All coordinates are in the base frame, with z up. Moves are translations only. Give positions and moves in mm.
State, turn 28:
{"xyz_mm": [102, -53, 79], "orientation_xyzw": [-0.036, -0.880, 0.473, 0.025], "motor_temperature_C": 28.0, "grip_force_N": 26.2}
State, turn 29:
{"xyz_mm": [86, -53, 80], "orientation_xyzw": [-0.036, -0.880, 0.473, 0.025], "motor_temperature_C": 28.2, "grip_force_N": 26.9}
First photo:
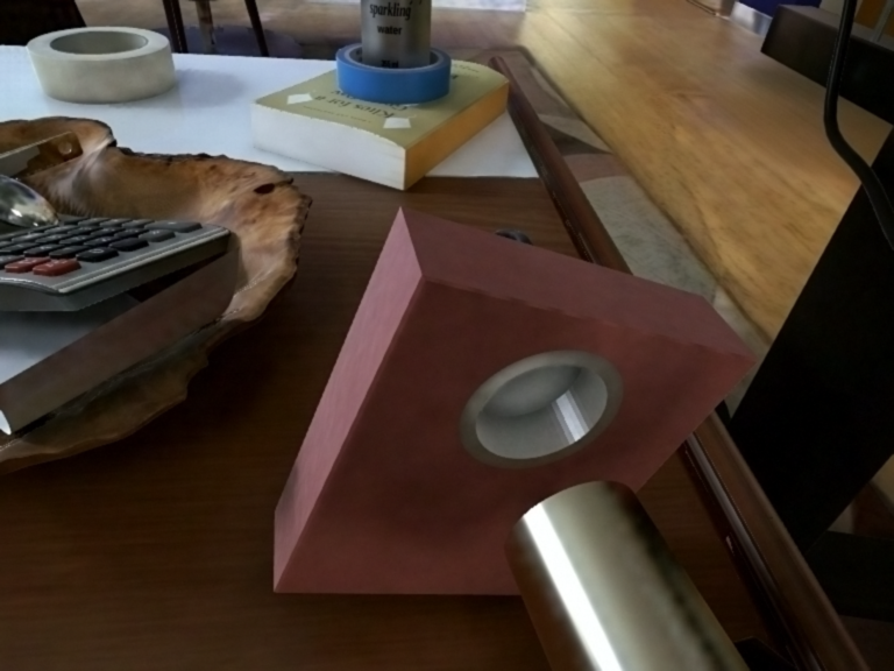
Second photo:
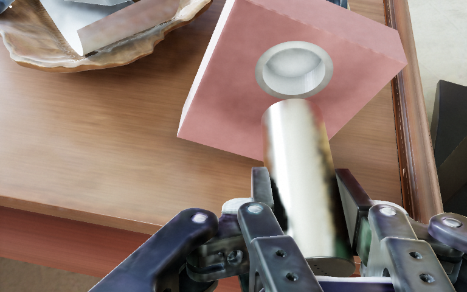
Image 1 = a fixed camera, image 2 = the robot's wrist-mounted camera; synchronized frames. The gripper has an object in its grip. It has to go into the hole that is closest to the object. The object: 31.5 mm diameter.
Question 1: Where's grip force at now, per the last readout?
26.9 N
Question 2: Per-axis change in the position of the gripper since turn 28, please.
[-16, 0, 1]
